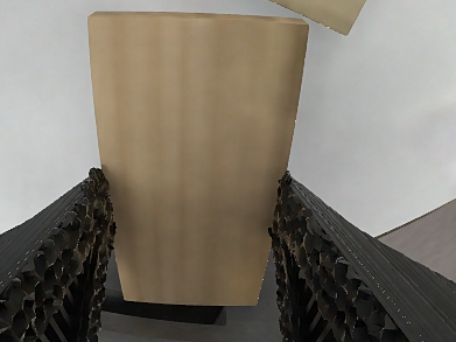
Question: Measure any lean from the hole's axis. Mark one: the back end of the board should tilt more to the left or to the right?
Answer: right
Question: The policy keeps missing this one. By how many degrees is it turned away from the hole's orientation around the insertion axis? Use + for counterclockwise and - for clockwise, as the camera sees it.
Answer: -2°
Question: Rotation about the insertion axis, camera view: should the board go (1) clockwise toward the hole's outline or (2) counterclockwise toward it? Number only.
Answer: 2
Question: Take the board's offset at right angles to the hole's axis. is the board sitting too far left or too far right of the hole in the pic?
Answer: too far right
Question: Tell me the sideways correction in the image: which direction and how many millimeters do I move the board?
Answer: Left, 9.4 mm
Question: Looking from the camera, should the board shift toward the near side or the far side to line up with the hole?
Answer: Near side
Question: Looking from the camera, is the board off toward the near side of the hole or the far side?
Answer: Far side
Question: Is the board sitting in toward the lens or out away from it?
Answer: out
